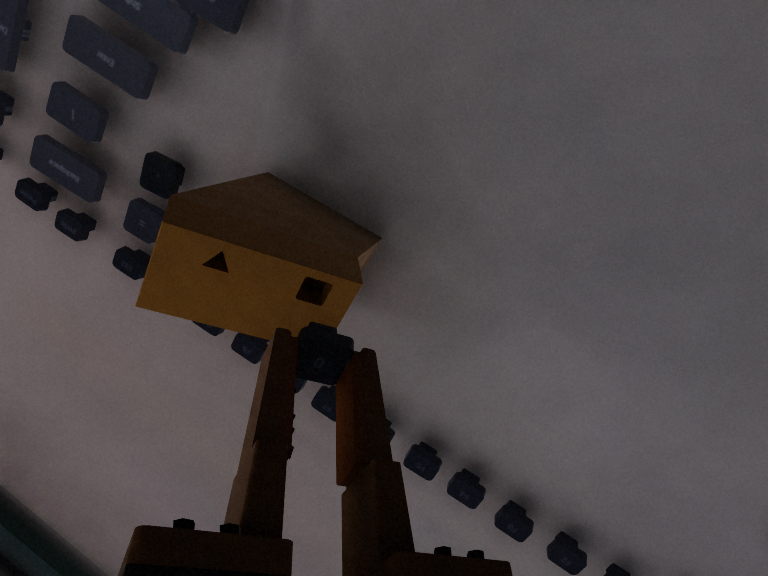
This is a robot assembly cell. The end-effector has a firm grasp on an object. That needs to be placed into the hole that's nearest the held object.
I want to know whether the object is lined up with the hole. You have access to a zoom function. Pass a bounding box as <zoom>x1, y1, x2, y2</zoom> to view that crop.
<zoom>270, 250, 390, 370</zoom>
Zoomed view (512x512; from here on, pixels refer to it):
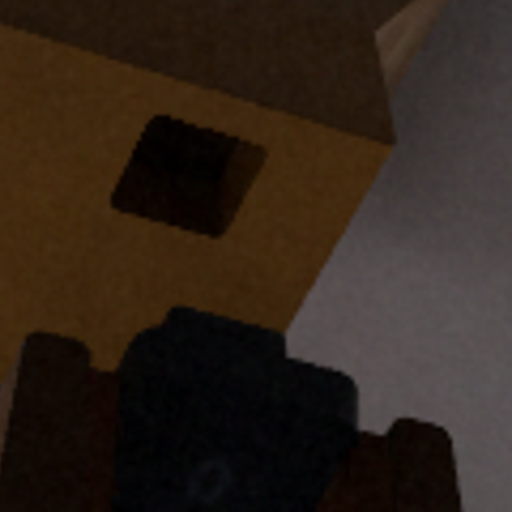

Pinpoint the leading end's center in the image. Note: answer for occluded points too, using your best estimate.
(207,364)

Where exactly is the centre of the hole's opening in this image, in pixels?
(188,177)

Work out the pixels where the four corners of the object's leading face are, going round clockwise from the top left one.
(172,302), (289,334), (242,423), (126,394)

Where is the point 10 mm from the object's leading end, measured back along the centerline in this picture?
(214,463)

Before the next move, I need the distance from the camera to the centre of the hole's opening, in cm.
17.9 cm

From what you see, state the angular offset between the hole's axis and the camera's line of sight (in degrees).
38 degrees

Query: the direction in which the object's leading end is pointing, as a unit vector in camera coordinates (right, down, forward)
[-0.14, -0.58, 0.80]

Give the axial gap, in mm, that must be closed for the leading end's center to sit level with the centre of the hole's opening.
20 mm

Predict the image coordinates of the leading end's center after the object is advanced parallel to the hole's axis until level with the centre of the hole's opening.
(192,182)

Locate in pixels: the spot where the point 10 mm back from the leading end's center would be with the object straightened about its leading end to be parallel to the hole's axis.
(216,467)

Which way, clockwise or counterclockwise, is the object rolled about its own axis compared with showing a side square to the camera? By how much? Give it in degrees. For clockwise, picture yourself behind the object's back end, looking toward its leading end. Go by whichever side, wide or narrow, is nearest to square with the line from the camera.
clockwise, 25 degrees

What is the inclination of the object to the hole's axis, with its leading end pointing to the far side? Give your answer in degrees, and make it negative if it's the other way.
2
